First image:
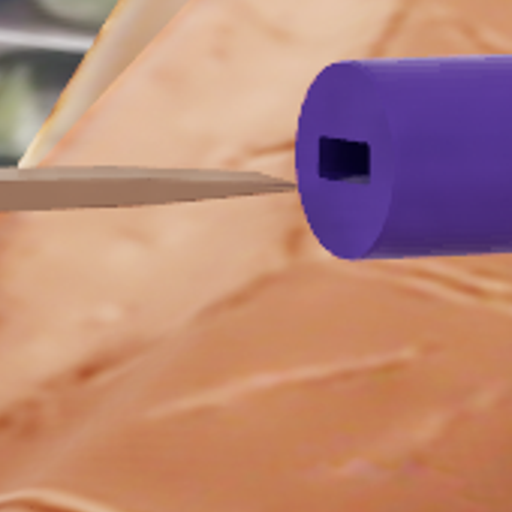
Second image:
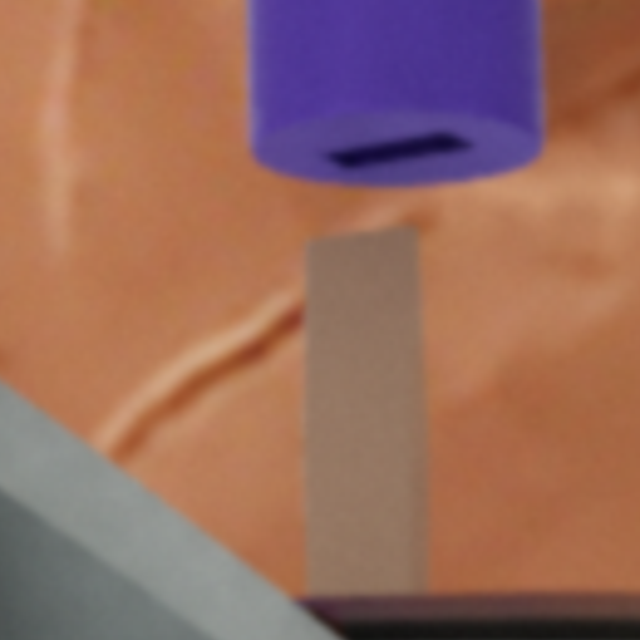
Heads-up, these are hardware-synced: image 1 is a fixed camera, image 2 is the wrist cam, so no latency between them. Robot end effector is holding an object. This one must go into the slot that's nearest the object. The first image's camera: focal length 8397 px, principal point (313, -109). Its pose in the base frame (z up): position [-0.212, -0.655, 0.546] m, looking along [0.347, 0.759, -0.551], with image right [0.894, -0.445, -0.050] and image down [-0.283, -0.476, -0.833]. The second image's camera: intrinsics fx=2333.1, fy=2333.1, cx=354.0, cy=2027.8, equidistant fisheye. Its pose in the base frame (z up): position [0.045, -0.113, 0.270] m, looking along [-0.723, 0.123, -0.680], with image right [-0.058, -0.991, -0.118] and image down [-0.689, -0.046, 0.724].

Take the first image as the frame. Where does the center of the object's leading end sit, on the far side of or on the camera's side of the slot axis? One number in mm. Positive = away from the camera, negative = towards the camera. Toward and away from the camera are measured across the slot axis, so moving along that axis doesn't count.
+4.2
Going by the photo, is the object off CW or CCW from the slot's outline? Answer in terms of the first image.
It's off 4.1° CW.
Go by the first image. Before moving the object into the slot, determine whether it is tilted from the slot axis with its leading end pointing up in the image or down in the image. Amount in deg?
down, 0.5°
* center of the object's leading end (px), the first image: (275, 181)
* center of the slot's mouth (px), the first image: (343, 160)
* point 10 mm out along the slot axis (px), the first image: (246, 164)
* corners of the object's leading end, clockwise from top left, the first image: (253, 169), (297, 182), (297, 192), (253, 179)
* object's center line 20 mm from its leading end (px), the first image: (79, 187)
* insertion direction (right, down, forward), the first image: [0.87, -0.02, 0.50]
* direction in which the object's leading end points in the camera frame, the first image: [0.87, -0.01, 0.50]
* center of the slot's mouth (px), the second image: (397, 150)
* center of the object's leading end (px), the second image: (361, 233)
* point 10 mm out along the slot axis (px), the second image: (400, 293)
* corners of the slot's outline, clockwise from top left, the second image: (317, 156), (446, 132), (478, 146), (350, 168)
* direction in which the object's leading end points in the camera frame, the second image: [-0.02, -0.88, -0.48]
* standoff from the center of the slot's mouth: 4.7 mm
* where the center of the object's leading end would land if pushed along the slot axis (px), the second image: (359, 167)
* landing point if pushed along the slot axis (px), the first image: (321, 179)
